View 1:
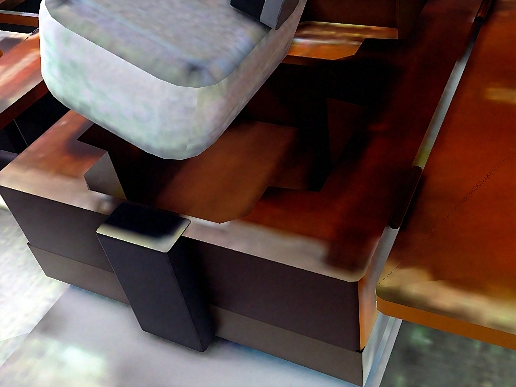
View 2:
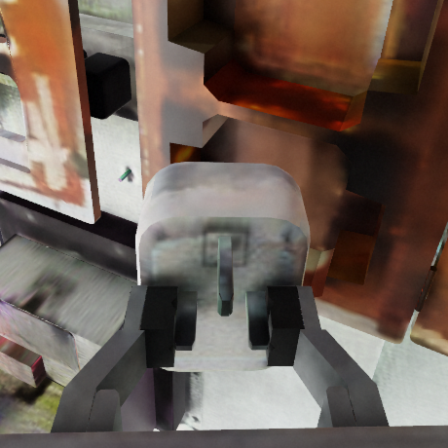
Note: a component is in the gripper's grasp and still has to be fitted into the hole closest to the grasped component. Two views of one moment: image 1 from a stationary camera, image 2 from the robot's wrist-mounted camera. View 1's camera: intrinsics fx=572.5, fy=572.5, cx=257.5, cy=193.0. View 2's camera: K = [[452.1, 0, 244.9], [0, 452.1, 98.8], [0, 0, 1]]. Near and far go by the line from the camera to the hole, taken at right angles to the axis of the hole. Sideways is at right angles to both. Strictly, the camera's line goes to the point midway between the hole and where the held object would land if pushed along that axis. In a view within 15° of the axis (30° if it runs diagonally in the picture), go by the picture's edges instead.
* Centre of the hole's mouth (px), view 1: (218, 123)
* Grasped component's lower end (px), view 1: (176, 66)
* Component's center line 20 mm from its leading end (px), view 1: (185, 15)
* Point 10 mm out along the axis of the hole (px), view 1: (212, 98)
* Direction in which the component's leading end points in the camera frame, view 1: [-0.25, 0.60, 0.76]
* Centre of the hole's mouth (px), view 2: (264, 212)
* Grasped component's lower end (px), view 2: (220, 239)
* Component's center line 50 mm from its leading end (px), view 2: (221, 363)
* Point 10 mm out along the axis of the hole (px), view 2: (256, 227)
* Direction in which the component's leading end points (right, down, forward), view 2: [-0.05, -0.47, 0.88]
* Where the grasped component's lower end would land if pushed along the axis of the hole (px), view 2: (240, 205)
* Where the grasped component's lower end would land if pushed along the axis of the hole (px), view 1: (190, 119)
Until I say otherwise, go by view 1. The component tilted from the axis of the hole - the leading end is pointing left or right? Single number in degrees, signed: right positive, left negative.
-19.7
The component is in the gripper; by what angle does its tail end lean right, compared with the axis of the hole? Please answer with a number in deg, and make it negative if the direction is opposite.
19.7
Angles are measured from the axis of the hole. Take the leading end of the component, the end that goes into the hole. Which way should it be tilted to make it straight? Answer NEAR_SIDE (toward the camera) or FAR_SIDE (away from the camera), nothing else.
NEAR_SIDE
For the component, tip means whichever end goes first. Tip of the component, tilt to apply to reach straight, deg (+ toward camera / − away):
14.7°
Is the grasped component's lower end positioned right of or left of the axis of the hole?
Left
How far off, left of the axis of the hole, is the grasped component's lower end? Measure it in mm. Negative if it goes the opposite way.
9
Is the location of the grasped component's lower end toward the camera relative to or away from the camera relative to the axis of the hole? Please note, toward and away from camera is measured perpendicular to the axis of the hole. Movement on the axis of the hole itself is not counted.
Away
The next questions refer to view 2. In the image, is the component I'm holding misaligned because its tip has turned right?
No
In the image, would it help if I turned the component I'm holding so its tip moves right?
Yes
